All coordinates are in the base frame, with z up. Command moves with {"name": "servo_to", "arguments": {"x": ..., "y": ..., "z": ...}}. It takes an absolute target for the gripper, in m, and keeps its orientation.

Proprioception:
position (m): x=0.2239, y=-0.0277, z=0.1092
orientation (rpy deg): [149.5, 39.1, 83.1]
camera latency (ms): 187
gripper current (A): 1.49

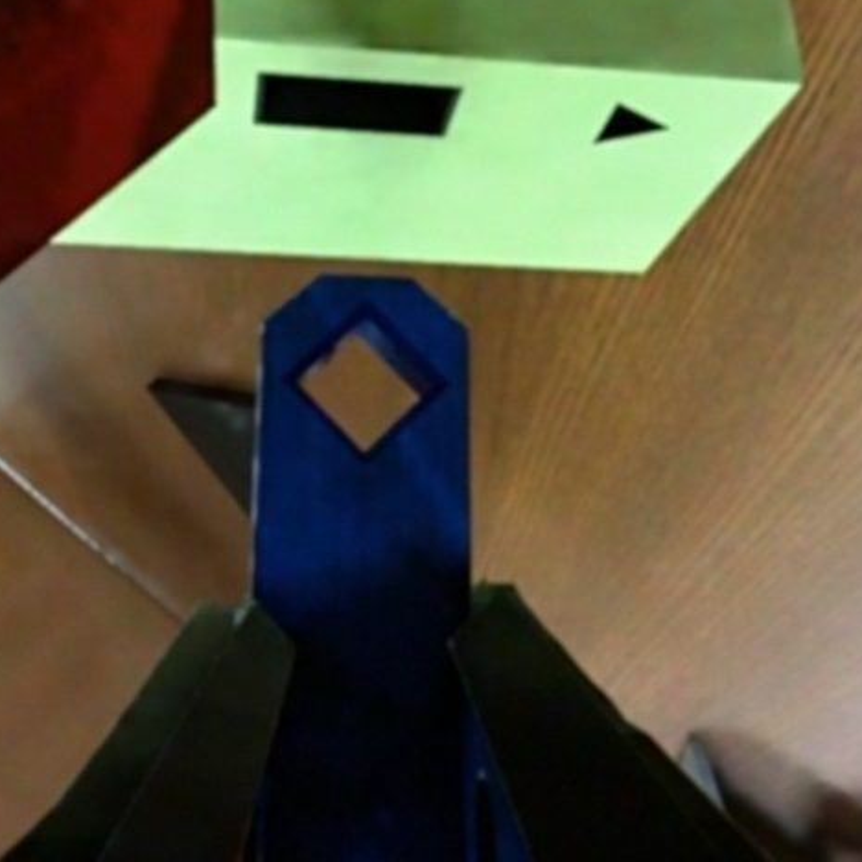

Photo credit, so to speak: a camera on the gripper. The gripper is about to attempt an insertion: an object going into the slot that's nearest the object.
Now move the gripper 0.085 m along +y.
{"name": "servo_to", "arguments": {"x": 0.2239, "y": 0.0573, "z": 0.1092}}
